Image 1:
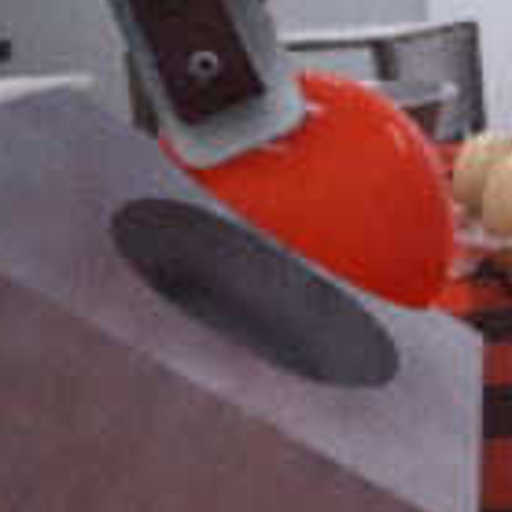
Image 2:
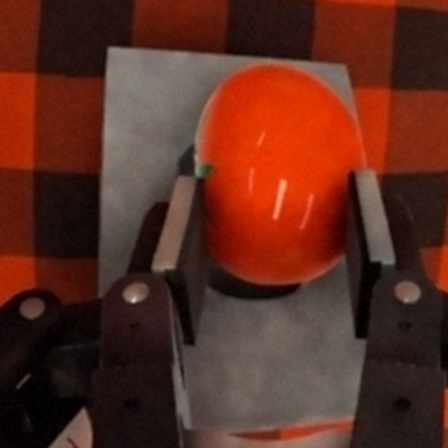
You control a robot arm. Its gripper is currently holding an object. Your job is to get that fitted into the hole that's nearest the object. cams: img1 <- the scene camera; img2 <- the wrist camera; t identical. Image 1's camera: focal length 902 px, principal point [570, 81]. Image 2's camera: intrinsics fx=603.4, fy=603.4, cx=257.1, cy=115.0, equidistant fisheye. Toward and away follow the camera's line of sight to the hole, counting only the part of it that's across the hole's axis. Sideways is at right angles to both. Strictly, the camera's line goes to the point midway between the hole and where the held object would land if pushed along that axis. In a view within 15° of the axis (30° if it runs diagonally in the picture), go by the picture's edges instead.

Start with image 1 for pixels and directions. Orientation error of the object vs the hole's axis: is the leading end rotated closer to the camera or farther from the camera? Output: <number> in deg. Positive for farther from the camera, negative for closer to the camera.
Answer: -8

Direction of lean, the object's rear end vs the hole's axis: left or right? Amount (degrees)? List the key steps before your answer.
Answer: Leading end at [296, 224]
20 mm back along its center line: [357, 137]
If it were straight, that would be at [353, 137]
The difference has a component of 3.6 px right
At about 5.28 px/mm, that's 3.6 / 5.28 = 0.7 mm
Its rear end leans asin(0.7 / 20) = 2° that way, so its leading end points left
So: Right, 2 degrees

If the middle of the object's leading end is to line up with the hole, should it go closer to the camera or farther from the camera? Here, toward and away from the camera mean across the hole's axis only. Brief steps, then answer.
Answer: Image 1: leading end at [296, 224], hole at [262, 291]
Image 2: leading end at [276, 176], hole at [255, 196]
Let g be the gap along the axis, d the offset away from image 1's camera, and s the offset to the right in image 1
s ≈ -1.5 mm
In image 1 it looks 13.6 mm out along the axis: 0.92 g + 0.4 d = 13.6
In image 2 it looks 2.3 mm across the axis (right is positive): -0.82 d - 0.57 s = 2.3
Solving: g = 15.5 mm, d = -1.8 mm
So: Farther
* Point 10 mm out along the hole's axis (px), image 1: [289, 249]
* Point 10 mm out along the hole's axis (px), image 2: [264, 181]
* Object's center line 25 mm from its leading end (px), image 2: [292, 126]
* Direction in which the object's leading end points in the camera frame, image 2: [-0.12, 0.55, 0.82]
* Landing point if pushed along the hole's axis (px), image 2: [261, 200]
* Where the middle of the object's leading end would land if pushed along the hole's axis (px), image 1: [253, 290]
